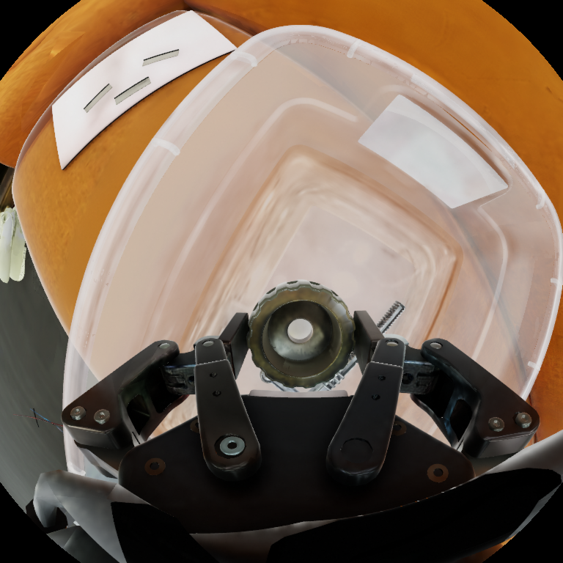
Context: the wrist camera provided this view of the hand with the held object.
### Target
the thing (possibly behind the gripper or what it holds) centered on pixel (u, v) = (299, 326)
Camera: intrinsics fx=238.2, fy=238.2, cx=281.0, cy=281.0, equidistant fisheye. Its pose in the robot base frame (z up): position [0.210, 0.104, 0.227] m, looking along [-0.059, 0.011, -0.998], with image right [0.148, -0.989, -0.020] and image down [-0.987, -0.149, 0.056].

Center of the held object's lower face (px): (299, 327)
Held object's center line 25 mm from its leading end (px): (301, 338)
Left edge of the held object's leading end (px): (251, 327)
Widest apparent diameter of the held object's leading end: 95 px
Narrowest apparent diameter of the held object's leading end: 91 px
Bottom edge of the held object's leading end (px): (298, 371)
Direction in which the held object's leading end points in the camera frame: [0.02, -0.04, 1.00]
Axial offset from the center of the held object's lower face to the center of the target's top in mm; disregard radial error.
Can't tell exactly when looking along the axis: roughly 18 to 37 mm. A side view would settle it.
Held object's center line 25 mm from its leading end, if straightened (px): (302, 339)
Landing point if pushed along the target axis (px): (297, 319)
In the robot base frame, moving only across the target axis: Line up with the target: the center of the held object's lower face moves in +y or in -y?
-y
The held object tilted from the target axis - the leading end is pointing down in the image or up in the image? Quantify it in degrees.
Down, 1°
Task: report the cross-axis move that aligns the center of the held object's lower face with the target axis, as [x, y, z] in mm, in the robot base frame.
[-4.7, -1.8, 0.0]
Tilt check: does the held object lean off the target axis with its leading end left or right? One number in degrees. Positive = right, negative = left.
0
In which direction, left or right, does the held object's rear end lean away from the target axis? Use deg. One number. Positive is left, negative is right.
0
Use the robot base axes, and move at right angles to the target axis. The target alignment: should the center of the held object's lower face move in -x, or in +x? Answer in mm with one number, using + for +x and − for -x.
-4.7
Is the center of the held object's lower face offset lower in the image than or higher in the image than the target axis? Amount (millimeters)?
Higher, 4.9 mm
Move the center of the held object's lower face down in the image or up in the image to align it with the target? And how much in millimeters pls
Down, 4.9 mm
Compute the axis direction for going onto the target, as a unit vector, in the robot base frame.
[0.00, 0.00, -1.00]
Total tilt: 1°
